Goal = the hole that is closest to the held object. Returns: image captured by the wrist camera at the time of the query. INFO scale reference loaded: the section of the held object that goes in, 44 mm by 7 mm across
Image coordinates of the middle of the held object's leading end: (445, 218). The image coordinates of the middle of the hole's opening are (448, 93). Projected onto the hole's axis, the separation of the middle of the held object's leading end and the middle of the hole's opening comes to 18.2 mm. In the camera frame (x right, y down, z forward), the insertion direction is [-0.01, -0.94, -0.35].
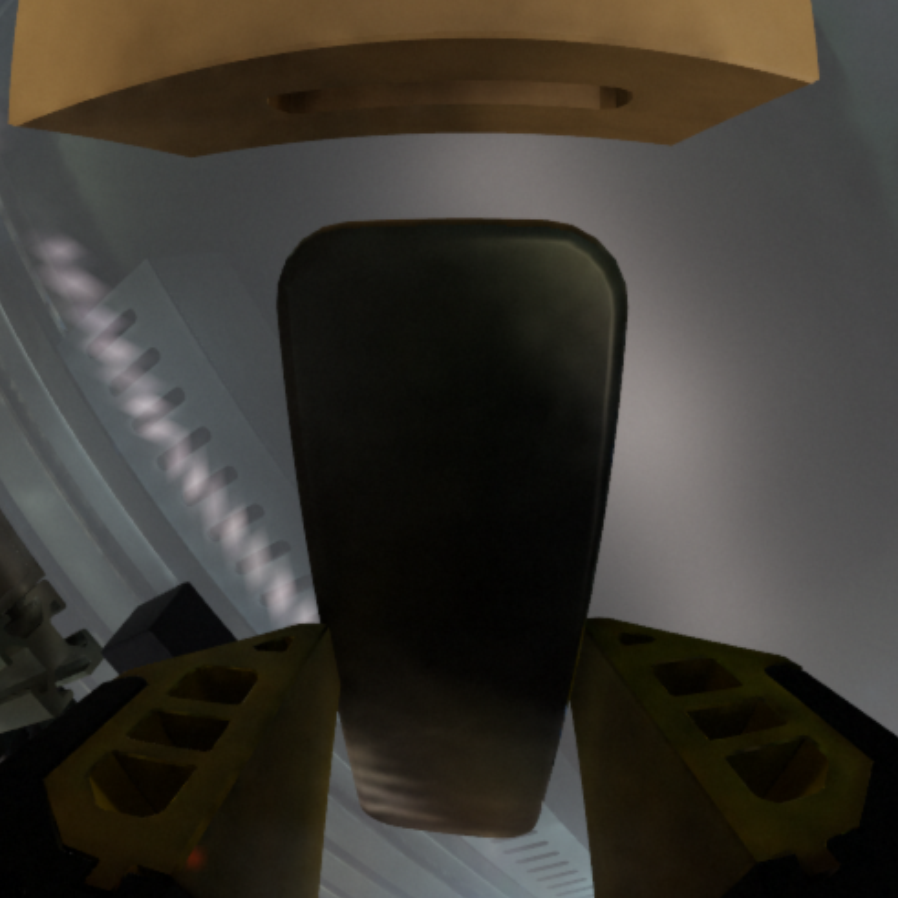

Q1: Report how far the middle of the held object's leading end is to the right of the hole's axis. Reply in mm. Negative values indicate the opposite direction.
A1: 0
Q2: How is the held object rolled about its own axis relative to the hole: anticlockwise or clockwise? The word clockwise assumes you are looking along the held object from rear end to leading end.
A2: Anticlockwise
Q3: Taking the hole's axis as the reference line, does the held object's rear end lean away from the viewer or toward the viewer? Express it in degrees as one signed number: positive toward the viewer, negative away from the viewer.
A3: -4
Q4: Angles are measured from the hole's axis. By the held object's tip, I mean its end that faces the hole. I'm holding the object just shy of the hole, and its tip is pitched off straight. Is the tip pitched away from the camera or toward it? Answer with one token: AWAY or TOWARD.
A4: TOWARD
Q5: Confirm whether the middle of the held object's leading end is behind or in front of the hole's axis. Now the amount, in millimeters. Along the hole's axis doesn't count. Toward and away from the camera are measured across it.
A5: 9 mm in front
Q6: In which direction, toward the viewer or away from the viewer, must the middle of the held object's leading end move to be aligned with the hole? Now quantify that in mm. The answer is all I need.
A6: 9 mm away
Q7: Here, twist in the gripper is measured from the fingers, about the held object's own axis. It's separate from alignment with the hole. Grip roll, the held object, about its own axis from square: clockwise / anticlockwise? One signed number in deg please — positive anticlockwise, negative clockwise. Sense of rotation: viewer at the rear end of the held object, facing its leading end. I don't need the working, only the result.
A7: 9
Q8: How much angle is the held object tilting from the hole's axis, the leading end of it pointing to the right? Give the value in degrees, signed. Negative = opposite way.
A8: 0
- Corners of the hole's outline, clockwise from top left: (256, 97), (641, 90), (619, 111), (287, 115)
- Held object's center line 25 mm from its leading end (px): (447, 414)
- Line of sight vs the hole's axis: 74°
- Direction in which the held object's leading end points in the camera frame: [-0.02, -0.91, -0.41]
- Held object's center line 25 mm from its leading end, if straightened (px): (445, 418)
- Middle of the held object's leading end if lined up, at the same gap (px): (449, 221)
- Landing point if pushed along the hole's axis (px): (444, 74)
